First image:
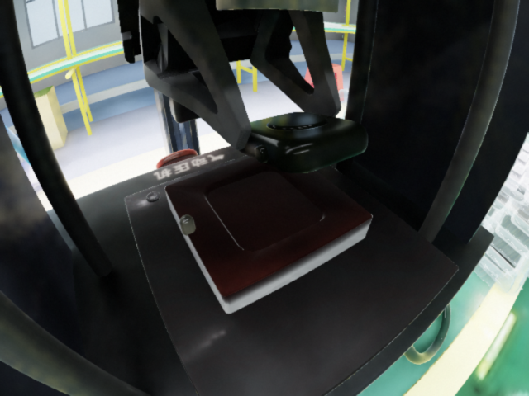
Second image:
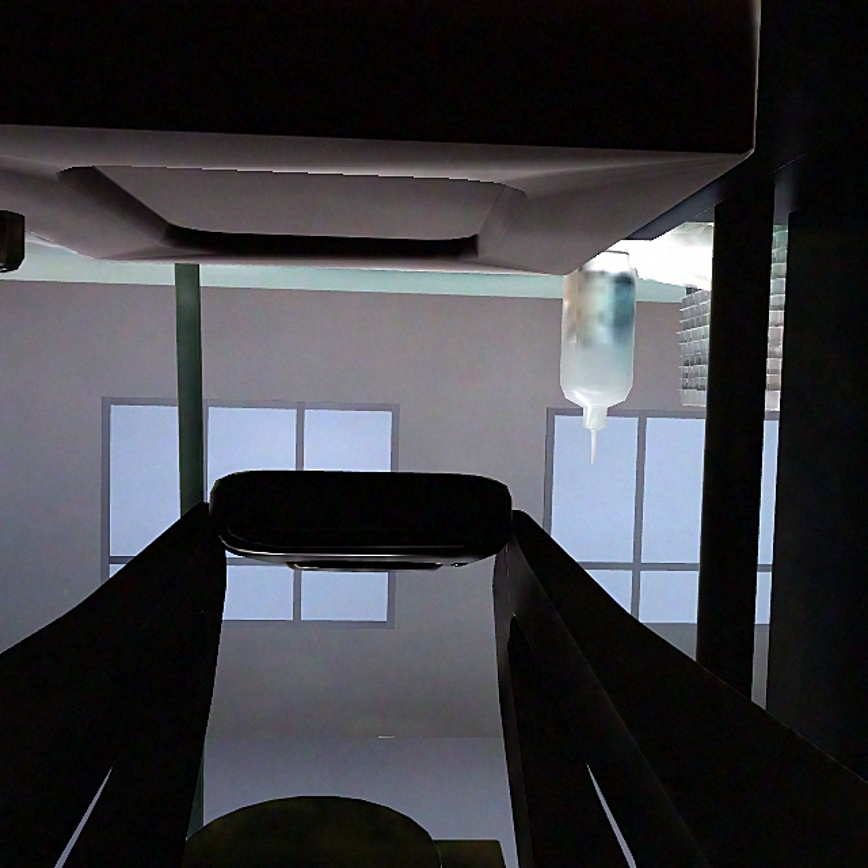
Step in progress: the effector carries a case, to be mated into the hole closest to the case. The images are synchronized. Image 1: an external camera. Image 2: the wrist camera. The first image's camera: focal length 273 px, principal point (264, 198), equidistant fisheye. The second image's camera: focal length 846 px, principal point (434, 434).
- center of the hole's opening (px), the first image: (262, 200)
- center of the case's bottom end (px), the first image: (299, 148)
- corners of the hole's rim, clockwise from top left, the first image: (197, 188), (274, 161), (334, 213), (245, 257)
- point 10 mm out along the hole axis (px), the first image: (262, 184)
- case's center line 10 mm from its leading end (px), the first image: (297, 123)
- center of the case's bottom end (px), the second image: (365, 490)
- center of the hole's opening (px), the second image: (313, 225)
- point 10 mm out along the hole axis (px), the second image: (312, 306)
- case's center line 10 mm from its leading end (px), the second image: (364, 560)
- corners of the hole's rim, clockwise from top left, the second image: (25, 162), (540, 181), (483, 262), (172, 252)
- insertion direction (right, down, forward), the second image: [0.03, -1.00, -0.05]
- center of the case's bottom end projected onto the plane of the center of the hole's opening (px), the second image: (371, 248)
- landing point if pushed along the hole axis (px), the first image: (293, 214)
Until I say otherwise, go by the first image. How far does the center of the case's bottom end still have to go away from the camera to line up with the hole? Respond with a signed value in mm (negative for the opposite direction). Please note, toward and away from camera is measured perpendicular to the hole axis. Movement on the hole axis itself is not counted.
9
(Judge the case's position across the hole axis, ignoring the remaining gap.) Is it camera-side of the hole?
Yes.
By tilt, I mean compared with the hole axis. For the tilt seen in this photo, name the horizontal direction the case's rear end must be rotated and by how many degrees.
Right, 8°
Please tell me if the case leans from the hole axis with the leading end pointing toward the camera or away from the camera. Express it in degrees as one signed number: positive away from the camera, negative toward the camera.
-11
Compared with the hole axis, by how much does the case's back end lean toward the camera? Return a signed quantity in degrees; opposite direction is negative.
-11
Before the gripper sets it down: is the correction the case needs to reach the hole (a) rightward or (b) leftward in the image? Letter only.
b
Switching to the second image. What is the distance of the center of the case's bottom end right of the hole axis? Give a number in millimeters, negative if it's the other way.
8
